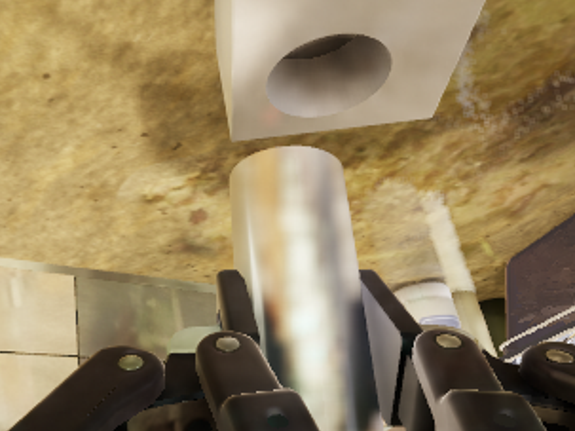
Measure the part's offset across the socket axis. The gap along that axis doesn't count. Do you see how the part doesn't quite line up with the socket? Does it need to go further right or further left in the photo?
It needs to go further right.

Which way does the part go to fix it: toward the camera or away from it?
Toward the camera, 4.8 mm.

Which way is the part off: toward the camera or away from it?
Away from the camera, 4.8 mm.

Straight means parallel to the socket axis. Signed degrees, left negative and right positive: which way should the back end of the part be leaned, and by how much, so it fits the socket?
+5°
